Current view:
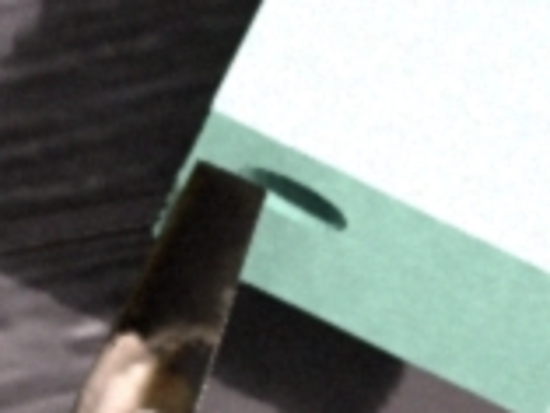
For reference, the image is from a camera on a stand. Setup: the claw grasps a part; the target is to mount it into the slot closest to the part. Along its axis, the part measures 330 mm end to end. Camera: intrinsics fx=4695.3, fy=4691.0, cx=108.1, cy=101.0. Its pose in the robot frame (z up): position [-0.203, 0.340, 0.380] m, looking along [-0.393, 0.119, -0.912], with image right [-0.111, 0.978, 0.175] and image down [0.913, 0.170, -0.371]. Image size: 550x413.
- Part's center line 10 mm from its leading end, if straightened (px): (188, 265)
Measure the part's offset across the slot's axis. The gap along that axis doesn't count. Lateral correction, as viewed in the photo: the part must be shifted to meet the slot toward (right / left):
Right
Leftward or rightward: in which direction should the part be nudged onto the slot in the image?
Rightward
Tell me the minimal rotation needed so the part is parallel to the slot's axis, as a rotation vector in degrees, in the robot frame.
[-1, -6, -3]
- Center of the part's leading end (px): (232, 175)
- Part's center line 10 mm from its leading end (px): (191, 275)
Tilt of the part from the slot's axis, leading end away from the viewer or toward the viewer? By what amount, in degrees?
6° toward
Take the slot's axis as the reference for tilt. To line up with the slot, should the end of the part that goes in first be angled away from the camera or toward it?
away
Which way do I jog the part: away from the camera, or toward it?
away
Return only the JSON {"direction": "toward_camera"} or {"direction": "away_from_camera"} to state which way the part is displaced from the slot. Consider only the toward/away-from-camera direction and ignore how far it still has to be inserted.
{"direction": "toward_camera"}
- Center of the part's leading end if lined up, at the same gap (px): (279, 225)
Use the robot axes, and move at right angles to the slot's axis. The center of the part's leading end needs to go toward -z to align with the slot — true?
Yes
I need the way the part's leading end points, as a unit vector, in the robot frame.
[-0.95, 0.26, -0.16]
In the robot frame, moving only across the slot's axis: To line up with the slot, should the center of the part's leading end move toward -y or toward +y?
+y
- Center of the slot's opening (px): (291, 199)
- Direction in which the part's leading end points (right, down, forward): [0.33, -0.77, 0.55]
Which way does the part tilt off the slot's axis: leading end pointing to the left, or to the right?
Left
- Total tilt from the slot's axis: 7°
